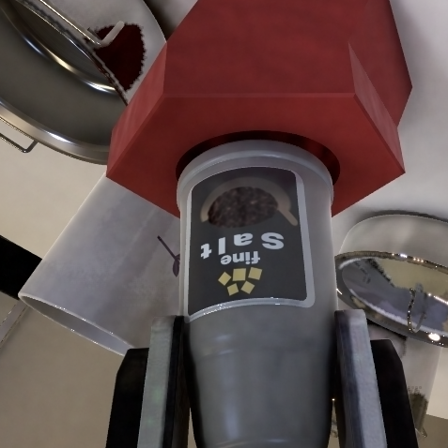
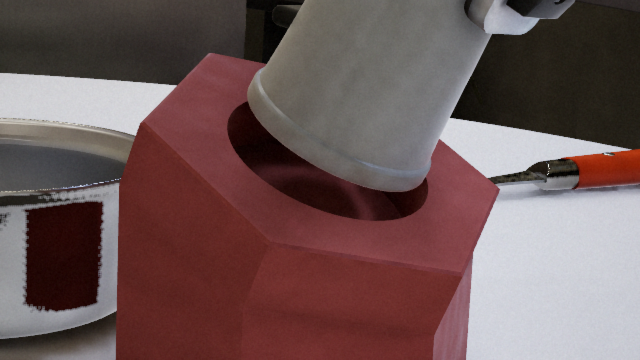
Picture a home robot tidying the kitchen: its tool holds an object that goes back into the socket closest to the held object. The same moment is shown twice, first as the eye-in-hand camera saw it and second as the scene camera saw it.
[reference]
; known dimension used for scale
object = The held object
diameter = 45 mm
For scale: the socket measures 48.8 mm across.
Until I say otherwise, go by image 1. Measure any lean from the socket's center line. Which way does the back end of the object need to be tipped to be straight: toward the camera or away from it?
The back end needs to be tipped away from the camera.

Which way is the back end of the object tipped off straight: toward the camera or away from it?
The back end is tipped toward the camera.

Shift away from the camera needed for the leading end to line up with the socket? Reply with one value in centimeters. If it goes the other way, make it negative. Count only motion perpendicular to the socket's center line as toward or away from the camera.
0.05
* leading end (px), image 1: (255, 188)

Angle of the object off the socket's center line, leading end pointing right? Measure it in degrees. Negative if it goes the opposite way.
0
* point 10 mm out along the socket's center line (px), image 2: (343, 119)
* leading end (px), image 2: (333, 137)
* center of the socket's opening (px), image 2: (328, 155)
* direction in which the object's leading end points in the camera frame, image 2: [-0.44, 0.81, 0.37]
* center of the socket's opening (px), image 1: (258, 176)
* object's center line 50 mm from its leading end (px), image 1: (260, 358)
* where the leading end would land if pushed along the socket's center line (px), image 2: (327, 153)
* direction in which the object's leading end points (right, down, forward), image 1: [-0.06, -0.79, 0.62]
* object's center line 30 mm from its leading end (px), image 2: (394, 25)
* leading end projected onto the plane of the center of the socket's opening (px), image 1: (255, 175)
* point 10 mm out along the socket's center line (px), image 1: (259, 206)

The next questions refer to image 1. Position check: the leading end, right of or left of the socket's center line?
left

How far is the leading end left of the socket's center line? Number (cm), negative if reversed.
0.10
